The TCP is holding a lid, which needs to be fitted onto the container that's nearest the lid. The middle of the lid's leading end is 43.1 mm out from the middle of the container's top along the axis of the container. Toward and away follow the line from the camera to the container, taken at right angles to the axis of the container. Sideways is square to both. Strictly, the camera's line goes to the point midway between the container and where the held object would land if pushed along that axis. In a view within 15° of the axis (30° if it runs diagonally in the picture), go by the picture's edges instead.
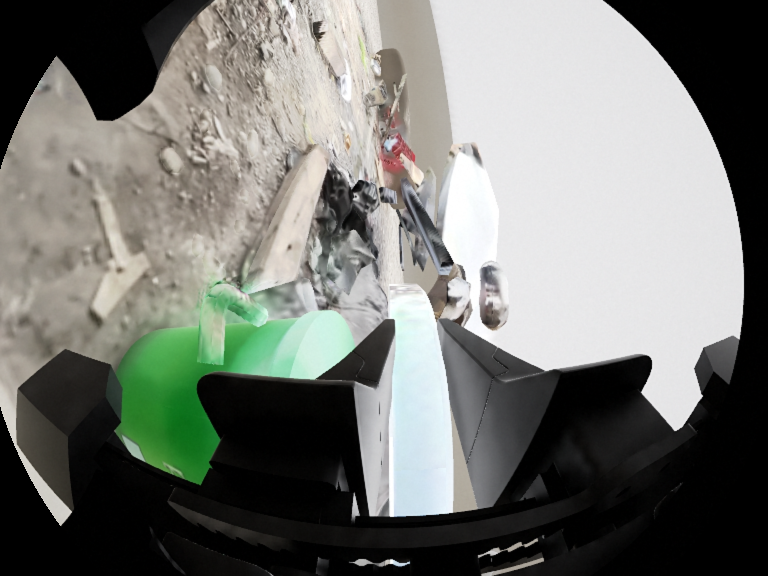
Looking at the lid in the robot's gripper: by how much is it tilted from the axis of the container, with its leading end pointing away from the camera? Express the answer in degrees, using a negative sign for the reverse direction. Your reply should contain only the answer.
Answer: -7

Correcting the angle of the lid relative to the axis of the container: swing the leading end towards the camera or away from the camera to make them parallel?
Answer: Away

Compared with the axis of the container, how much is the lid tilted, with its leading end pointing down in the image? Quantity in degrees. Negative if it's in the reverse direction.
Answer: +1

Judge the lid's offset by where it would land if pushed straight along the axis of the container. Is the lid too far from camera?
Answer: No

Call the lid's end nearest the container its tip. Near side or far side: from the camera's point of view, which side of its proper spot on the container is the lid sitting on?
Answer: Near side
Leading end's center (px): (390, 444)
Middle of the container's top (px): (338, 433)
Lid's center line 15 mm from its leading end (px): (412, 444)
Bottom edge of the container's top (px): (336, 546)
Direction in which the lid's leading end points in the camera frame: [-1.00, 0.01, 0.01]
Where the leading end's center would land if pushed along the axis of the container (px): (328, 441)
